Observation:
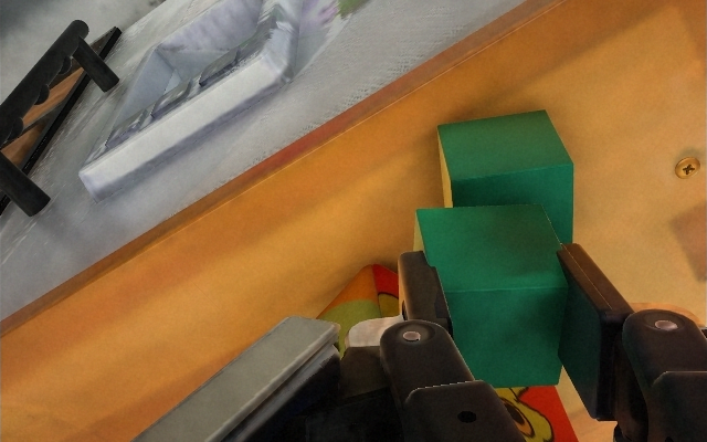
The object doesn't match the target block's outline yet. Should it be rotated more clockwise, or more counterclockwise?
It should be rotated more counterclockwise.

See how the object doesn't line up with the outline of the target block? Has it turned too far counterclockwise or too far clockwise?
clockwise

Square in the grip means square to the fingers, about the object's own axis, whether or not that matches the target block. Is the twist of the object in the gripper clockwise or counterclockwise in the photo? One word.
clockwise

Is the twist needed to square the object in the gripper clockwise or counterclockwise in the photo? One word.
counterclockwise

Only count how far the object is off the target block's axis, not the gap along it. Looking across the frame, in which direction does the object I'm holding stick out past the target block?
To the left.

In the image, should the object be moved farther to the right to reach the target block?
Yes

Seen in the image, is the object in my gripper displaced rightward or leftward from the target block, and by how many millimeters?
Leftward, 11.6 mm

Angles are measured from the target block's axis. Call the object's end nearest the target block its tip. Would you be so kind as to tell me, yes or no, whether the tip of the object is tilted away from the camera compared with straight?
No

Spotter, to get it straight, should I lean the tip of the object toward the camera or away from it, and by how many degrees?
Away from the camera, 2°

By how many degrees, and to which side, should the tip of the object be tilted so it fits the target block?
2° to the right

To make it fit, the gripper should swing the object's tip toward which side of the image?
Right

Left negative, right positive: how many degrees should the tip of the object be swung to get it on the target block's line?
2°
